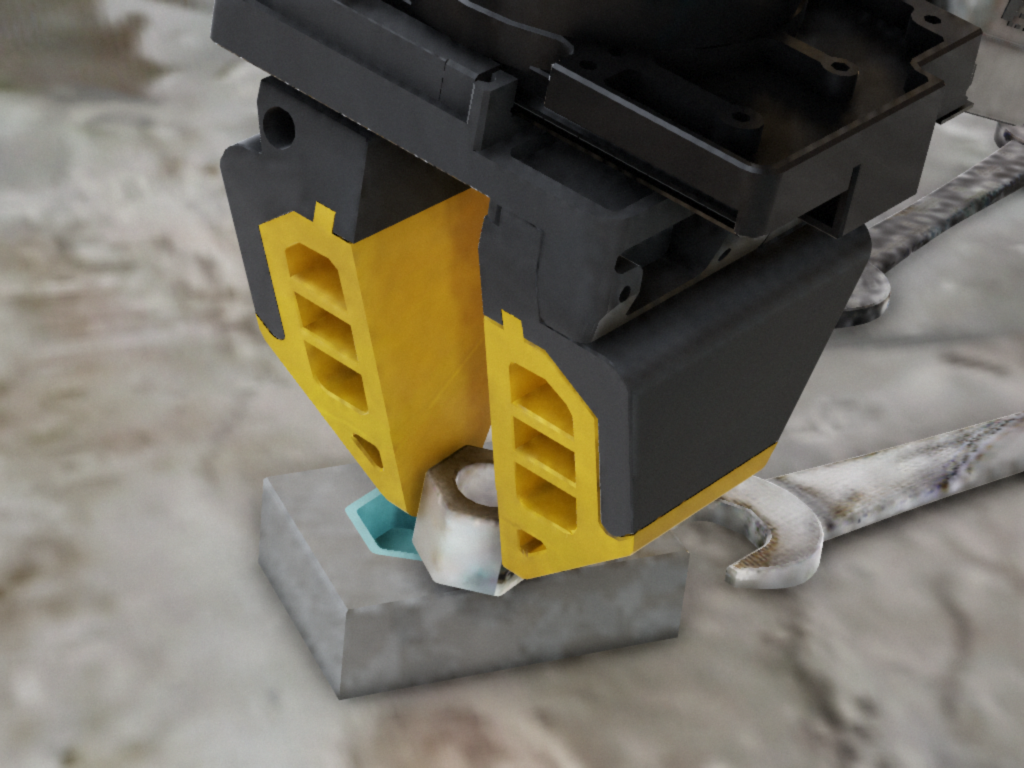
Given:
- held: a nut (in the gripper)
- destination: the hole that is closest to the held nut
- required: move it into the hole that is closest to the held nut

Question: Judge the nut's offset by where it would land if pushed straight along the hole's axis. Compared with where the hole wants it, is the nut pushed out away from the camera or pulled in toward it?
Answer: Pulled in
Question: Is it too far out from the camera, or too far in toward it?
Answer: Too far in toward the camera, 12 mm.
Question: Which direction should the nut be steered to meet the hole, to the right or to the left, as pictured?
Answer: It should be steered to the left.
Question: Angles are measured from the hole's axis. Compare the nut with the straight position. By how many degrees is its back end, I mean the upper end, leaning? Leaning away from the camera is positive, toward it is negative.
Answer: -4.2°
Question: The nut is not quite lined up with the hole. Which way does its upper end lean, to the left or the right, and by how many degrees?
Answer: To the right, 4.9°
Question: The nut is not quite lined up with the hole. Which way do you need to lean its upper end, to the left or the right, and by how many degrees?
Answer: To the left, 4.9°
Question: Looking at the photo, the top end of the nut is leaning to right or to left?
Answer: right
